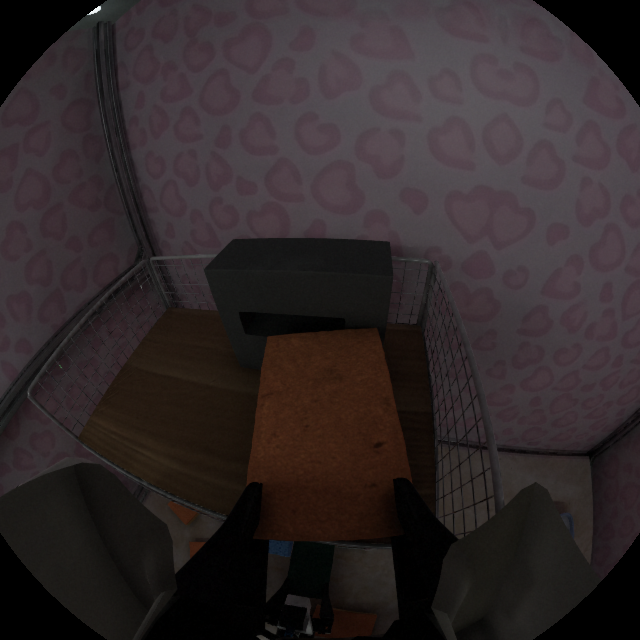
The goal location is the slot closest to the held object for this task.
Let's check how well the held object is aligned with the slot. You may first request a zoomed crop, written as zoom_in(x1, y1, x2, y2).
zoom_in(240, 260, 590, 610)
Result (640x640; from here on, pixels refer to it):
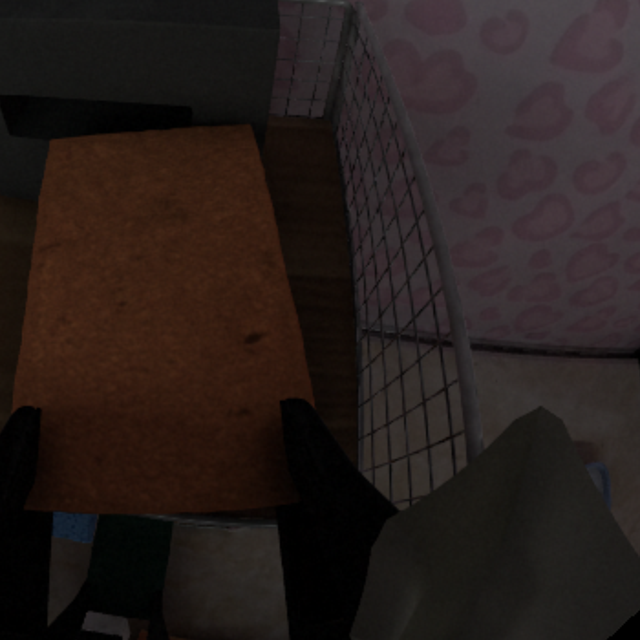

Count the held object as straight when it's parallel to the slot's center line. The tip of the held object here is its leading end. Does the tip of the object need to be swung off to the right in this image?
Yes.

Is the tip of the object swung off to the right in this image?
No.

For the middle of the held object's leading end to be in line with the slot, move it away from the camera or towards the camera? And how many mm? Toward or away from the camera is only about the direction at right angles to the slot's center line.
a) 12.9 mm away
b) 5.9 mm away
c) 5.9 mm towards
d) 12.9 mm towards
b

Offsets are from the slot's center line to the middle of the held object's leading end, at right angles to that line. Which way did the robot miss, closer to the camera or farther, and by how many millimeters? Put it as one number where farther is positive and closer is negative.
-5.9 mm

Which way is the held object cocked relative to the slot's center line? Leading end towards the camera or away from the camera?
Away

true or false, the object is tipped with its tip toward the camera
false

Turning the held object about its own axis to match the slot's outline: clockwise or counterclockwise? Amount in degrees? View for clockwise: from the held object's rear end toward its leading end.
Clockwise, 1 degree
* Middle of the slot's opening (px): [92, 124]
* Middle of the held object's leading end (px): [151, 146]
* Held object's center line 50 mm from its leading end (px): [155, 275]
